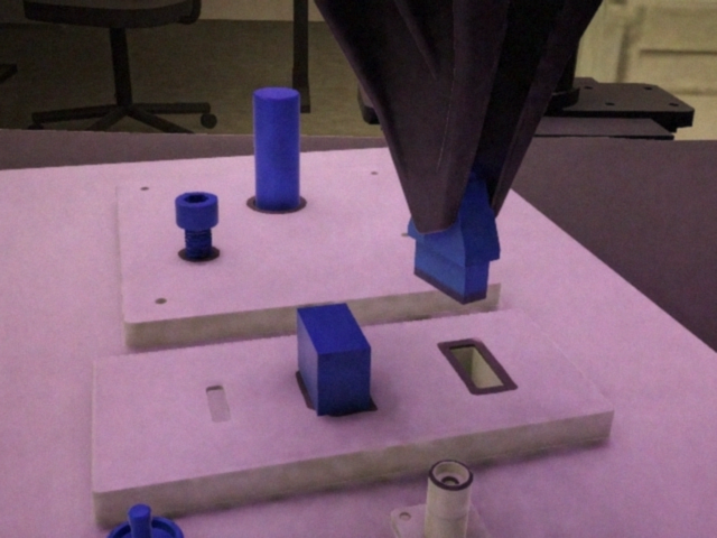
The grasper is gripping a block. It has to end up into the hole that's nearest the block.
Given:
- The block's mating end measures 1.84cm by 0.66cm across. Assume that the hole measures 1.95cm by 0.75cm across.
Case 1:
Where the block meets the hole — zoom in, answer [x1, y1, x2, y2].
[290, 150, 600, 460]
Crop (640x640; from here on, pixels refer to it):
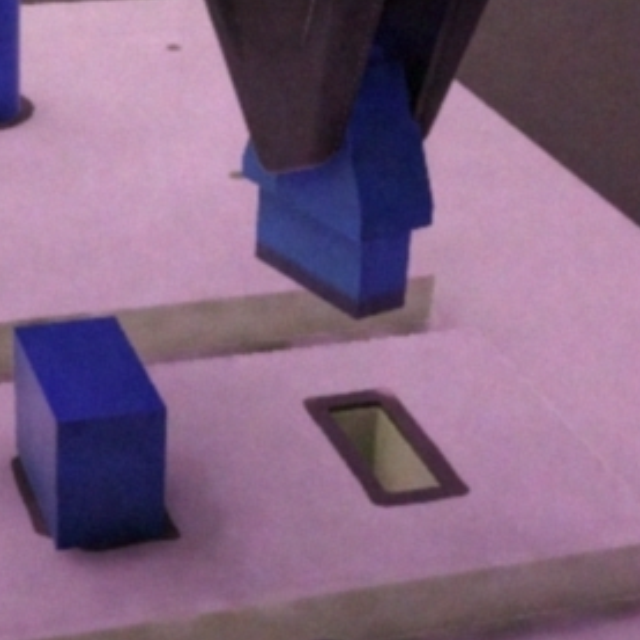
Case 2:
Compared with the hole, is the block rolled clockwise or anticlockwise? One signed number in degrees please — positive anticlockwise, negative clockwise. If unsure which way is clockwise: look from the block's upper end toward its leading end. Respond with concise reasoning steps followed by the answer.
Across its leading end, its midline runs from (303, 287) to (351, 274)
Matched to the hole, that would run from (299, 283) to (355, 277)
So it's rolled about 16° anticlockwise
So: +16
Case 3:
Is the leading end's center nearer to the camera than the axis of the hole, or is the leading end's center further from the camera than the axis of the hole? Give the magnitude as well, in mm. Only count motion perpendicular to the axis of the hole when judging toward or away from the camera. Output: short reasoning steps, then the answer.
Leading end at (327, 280), hole at (383, 444)
Gap along the axis ≈ 26.5 mm
Pushed straight in, it lands at (309, 483)
Its miss has a component of 47.5 px nearer to the camera
Scale that way ≈ 4.64 px/mm
Offset = 47.5 / 4.64 = 10.2 mm
So: Nearer, 10.2 mm
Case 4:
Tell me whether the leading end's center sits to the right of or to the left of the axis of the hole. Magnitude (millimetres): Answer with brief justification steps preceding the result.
Leading end at (327, 280), hole at (383, 444)
Gap along the axis ≈ 26.5 mm
Pushed straight in, it lands at (309, 483)
Its miss has a component of 70.1 px to the left
Scale that way ≈ 8.49 px/mm
Offset = 70.1 / 8.49 = 8.3 mm
So: Left, 8.3 mm
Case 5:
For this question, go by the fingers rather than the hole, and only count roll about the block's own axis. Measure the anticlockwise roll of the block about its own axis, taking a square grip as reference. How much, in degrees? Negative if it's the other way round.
+4
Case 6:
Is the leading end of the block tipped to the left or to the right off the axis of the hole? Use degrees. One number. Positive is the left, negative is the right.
-1
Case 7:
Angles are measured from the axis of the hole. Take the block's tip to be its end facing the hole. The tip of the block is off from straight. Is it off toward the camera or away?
toward
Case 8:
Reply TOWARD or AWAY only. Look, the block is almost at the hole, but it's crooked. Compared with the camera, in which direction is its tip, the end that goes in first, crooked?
TOWARD
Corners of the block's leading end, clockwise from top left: (254, 256), (301, 244), (405, 306), (356, 320)
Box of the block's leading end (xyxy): [254, 244, 405, 320]
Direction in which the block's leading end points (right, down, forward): [-0.02, 0.91, 0.41]
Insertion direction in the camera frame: [-0.03, 0.90, 0.44]
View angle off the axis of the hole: 58°
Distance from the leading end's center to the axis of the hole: 13.1 mm
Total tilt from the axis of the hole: 2°
